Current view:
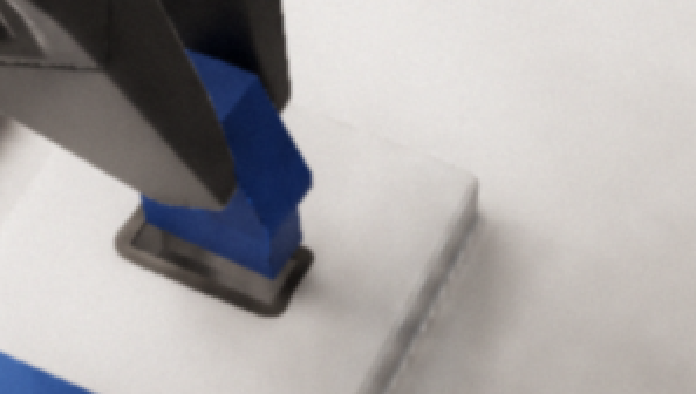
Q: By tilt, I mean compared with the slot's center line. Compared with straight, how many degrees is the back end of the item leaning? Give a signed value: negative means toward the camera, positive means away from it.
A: +3.1°

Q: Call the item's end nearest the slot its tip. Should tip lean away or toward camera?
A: away

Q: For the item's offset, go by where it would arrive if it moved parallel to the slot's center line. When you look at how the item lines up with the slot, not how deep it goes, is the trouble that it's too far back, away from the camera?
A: Yes

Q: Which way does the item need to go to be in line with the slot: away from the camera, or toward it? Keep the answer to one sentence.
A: It needs to go toward the camera.

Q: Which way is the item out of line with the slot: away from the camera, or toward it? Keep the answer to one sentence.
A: It is out of line away from the camera.

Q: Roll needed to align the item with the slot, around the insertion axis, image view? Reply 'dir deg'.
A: ccw 4.8

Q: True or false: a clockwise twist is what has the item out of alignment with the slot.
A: True

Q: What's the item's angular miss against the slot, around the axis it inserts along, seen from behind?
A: 4.8 degrees clockwise

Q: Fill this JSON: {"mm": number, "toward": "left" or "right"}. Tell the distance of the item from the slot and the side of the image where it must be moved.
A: {"mm": 1.4, "toward": "left"}

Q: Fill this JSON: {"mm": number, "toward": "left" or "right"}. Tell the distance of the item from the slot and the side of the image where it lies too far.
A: {"mm": 1.4, "toward": "right"}

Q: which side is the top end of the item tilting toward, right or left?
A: left

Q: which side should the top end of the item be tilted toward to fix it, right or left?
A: right

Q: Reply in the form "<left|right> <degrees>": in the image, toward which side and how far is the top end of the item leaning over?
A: left 3.6
